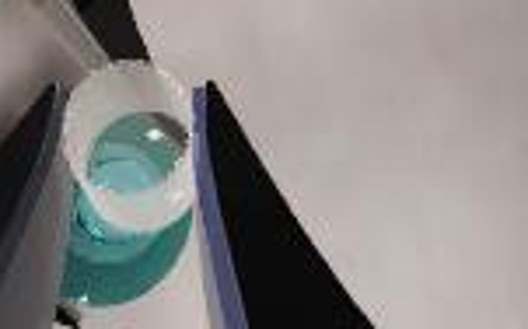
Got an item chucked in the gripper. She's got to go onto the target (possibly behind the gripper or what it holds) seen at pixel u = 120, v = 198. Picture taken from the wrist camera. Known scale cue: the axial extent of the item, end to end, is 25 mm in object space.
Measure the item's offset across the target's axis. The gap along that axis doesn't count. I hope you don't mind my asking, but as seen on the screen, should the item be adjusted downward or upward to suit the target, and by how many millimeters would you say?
Downward, 4.4 mm
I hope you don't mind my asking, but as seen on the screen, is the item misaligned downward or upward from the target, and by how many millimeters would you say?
Upward, 4.4 mm
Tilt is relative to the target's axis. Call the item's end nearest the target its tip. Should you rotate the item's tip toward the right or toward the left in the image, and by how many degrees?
Toward the left, 11°
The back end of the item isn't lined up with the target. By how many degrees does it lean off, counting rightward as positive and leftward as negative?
-11°
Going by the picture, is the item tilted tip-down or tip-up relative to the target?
tip-down
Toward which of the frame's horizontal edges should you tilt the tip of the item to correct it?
Toward the top edge
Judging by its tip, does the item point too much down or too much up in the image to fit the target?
down
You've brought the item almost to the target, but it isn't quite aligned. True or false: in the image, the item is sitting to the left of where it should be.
False
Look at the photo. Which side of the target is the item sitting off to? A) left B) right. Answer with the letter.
B
